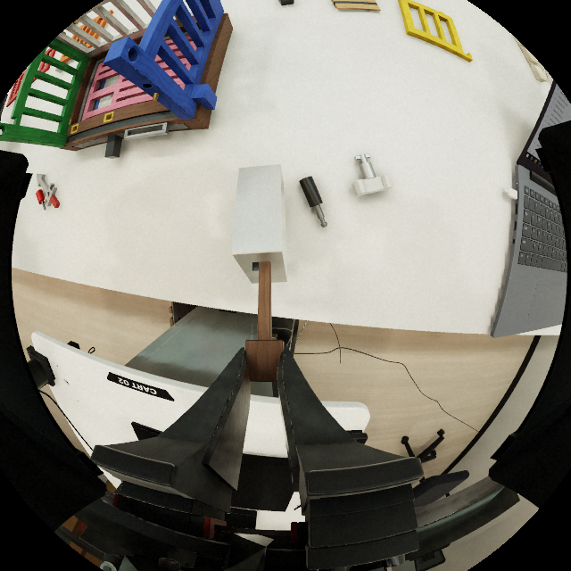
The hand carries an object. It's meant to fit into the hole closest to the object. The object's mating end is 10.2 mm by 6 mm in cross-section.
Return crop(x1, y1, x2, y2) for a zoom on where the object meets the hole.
crop(200, 220, 330, 350)
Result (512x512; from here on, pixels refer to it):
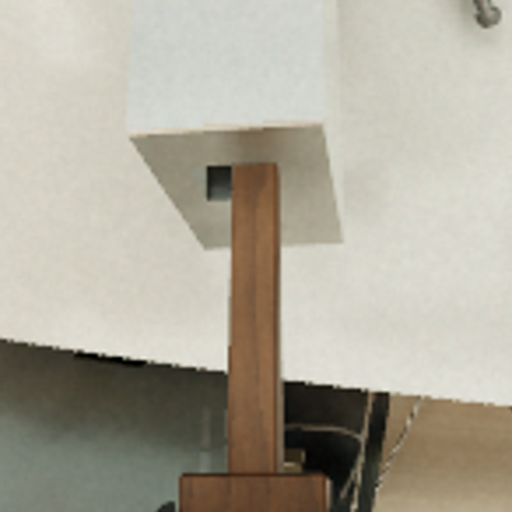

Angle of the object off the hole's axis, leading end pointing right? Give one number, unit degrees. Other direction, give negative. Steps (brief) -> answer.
Leading end at (257, 169)
30 mm back along its center line: (256, 394)
If it were straight, that would be at (258, 394)
The difference has a component of 2.5 px left
At about 7.93 px/mm, that's 2.5 / 7.93 = 0.3 mm
Its rear end leans asin(0.3 / 30) = 1° that way, so its leading end points right
=> 1

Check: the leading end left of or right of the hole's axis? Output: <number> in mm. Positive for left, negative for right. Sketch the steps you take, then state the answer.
Leading end at (257, 169), hole at (231, 183)
Gap along the axis ≈ 0.9 mm
Pushed straight in, it lands at (257, 162)
Its miss has a component of 25.5 px right
Scale that way ≈ 7.2 px/mm
Offset = 25.5 / 7.2 = 3.5 mm
=> -3.5

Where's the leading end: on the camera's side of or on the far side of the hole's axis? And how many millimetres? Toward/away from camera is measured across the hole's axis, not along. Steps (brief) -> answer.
Leading end at (257, 169), hole at (231, 183)
Gap along the axis ≈ 0.9 mm
Pushed straight in, it lands at (257, 162)
Its miss has a component of 20.6 px towards the camera
Scale that way ≈ 2.58 px/mm
Offset = 20.6 / 2.58 = 8.0 mm
=> Camera's side, 8.0 mm

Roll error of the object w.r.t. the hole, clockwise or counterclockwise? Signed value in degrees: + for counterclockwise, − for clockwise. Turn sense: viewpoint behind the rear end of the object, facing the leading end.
-2

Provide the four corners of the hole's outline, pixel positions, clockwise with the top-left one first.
(187, 167), (259, 163), (271, 197), (206, 201)

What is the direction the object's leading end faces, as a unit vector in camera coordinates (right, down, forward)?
[-0.02, -0.96, 0.27]
